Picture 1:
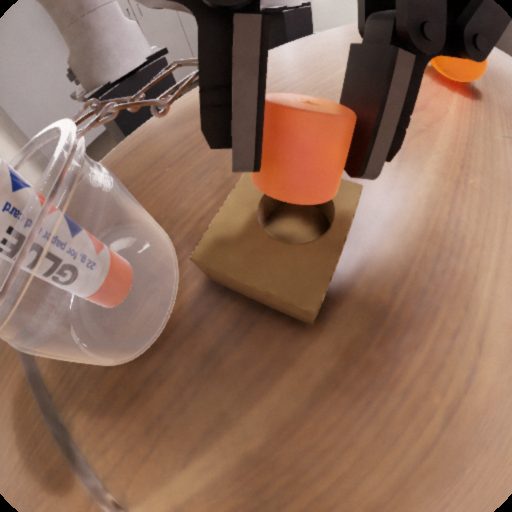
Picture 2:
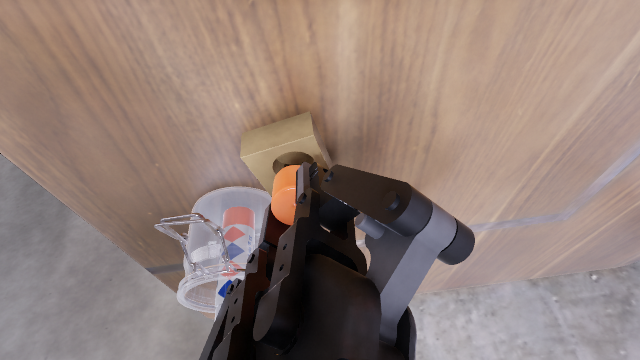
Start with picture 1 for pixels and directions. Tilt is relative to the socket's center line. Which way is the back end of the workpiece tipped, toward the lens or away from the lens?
Away from the lens
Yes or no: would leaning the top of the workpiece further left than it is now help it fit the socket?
yes
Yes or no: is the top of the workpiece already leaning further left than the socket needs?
no
